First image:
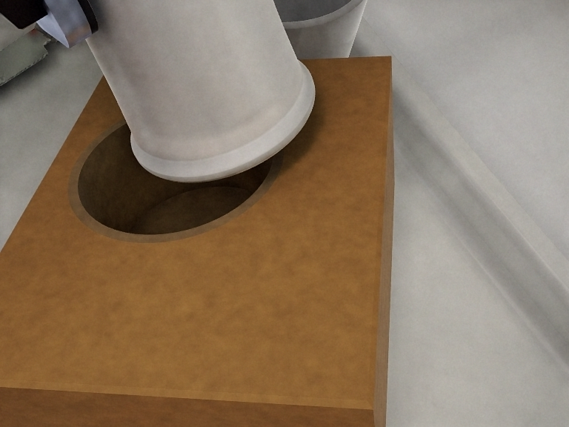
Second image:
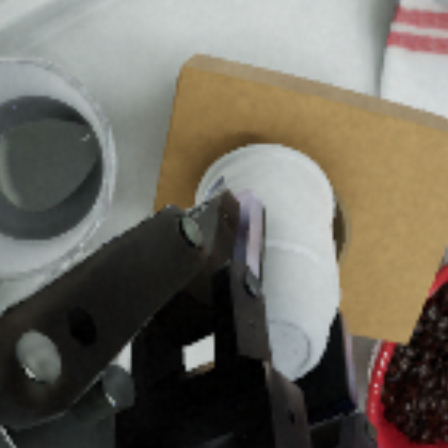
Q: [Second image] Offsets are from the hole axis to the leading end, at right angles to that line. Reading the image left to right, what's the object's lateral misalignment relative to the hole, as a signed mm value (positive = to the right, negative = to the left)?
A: -3.8 mm

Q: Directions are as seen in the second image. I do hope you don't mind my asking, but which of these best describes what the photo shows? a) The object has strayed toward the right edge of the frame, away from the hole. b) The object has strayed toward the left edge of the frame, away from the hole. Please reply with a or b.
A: b

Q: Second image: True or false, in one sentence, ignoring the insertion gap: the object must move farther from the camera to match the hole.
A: True, it must move farther from the camera.

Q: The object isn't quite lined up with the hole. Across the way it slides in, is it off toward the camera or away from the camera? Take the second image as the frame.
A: toward

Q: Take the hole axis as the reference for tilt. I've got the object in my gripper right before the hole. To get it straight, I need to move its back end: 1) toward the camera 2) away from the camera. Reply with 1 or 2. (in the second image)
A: 1

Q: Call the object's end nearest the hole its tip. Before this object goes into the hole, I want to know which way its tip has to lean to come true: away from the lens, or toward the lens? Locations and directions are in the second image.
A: Away from the lens
